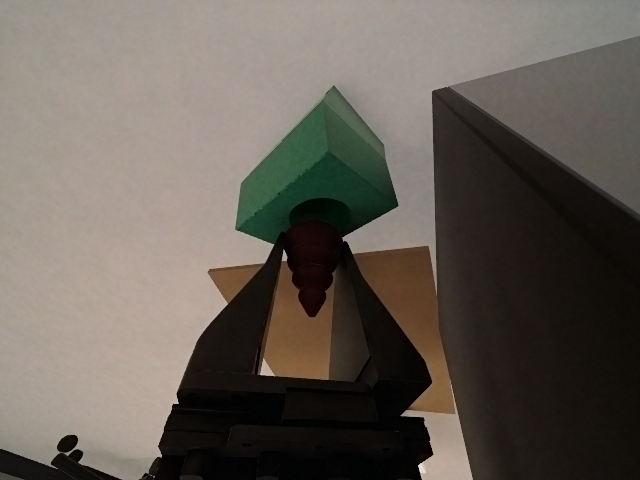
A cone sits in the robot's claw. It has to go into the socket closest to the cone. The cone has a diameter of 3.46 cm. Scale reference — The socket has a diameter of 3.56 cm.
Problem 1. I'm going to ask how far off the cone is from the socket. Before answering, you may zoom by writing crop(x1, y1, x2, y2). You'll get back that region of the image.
crop(210, 110, 430, 330)
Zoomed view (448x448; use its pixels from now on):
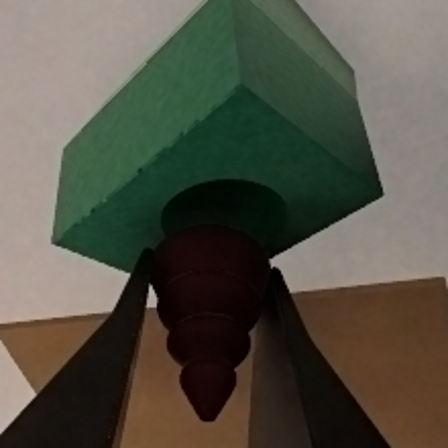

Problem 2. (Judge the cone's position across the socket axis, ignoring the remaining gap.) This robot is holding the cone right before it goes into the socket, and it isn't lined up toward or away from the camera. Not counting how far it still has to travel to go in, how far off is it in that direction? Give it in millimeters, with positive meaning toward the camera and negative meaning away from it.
-10.8 mm

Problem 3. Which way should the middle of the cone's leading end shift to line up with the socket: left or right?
Right

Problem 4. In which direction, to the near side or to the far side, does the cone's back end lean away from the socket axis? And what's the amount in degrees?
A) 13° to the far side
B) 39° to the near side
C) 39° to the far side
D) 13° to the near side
D

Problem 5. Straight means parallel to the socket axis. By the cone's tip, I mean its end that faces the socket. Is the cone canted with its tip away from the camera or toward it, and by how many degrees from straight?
Tip away from the camera, 13°

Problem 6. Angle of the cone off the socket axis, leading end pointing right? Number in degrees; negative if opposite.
3

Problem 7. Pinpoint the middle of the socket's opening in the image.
x=224, y=221

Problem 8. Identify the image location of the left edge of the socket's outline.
x=160, y=226

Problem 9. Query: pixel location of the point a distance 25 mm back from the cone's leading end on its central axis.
x=208, y=325

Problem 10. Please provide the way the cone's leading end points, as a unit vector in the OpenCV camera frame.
[-0.01, -0.72, 0.70]

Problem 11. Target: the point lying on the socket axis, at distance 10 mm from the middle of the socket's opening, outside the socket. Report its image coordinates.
x=227, y=251

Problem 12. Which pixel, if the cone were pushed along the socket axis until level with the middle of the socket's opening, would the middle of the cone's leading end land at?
x=209, y=244
